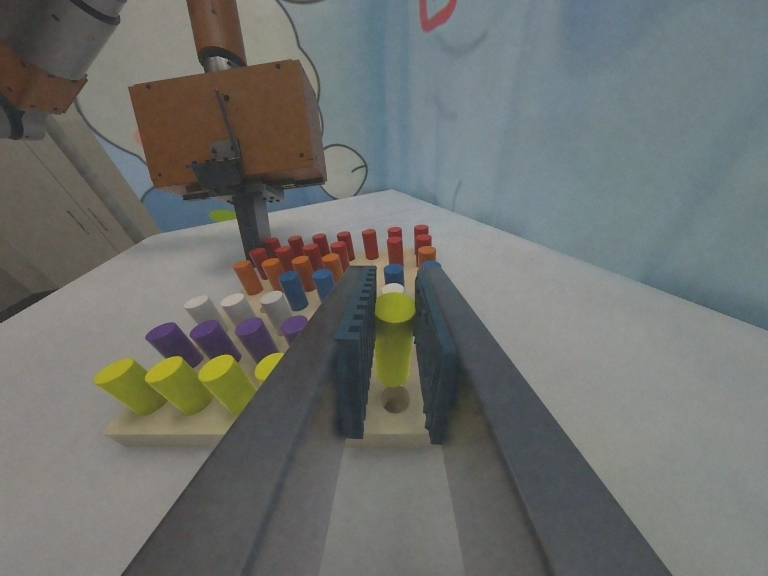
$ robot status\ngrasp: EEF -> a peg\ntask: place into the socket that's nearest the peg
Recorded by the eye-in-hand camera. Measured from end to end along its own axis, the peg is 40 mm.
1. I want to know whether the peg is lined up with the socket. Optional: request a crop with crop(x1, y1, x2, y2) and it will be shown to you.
crop(300, 250, 470, 420)
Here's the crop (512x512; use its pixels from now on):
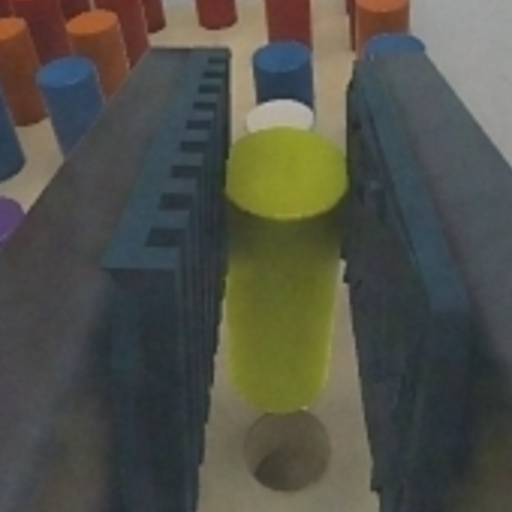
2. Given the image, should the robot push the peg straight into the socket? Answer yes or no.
No. Swing the peg's top 4.9° to the left and 5.7° away from the viewer, pivoting on its bottom. Then slide it straight in.
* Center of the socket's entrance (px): [287, 446]
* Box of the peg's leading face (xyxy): [229, 323, 328, 415]
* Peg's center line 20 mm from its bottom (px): [280, 283]
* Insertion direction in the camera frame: [0.10, 0.82, 0.56]
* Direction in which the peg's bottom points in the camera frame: [0.01, 0.77, 0.64]
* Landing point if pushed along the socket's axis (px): [289, 446]
